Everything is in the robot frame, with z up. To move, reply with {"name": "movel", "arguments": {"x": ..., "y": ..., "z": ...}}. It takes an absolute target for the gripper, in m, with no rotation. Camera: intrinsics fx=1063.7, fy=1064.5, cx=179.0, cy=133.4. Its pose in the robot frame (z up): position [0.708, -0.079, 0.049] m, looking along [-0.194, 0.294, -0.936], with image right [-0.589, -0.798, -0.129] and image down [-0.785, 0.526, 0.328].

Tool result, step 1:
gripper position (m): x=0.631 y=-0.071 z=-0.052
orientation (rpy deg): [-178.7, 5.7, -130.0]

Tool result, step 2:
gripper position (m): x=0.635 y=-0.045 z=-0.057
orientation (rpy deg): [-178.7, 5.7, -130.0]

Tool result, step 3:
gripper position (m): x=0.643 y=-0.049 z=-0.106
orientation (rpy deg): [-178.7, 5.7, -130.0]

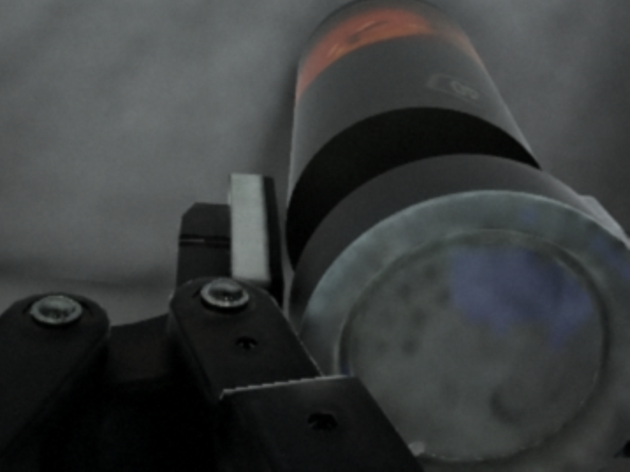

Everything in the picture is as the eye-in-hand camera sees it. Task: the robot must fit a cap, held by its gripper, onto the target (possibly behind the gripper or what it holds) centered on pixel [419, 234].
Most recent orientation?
[-178.7, 5.7, -130.0]
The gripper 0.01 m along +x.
{"name": "movel", "arguments": {"x": 0.653, "y": -0.049, "z": -0.106}}
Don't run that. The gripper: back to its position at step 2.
{"name": "movel", "arguments": {"x": 0.635, "y": -0.045, "z": -0.057}}
